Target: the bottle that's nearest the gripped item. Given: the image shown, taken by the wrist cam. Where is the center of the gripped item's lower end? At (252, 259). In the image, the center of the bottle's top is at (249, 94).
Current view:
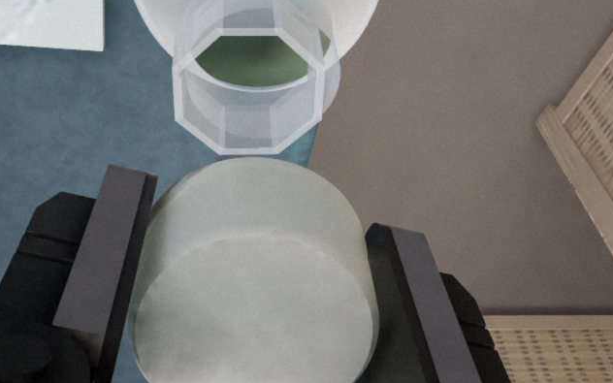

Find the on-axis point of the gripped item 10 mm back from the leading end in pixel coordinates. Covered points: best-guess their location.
(253, 302)
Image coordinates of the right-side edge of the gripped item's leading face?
(365, 254)
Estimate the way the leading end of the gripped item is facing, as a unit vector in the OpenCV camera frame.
[-0.04, -0.44, 0.90]
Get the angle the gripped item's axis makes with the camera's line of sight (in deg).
33.3
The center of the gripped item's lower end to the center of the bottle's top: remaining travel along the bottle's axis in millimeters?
30 mm
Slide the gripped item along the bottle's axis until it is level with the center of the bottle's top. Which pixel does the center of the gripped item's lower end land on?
(248, 132)
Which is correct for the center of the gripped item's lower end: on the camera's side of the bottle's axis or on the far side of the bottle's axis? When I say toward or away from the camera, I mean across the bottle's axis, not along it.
Far side
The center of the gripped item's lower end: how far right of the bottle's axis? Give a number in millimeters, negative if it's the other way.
0
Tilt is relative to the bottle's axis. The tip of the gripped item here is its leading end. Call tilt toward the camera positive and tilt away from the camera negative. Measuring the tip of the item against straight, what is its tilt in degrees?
-10.9°
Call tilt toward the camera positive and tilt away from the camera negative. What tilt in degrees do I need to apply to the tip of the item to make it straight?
+10.9°
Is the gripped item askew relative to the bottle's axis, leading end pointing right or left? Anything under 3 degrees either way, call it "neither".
neither
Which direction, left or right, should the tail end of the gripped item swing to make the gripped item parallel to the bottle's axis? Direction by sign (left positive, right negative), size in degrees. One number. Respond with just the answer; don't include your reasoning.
-0.1
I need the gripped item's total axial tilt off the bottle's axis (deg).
10.9
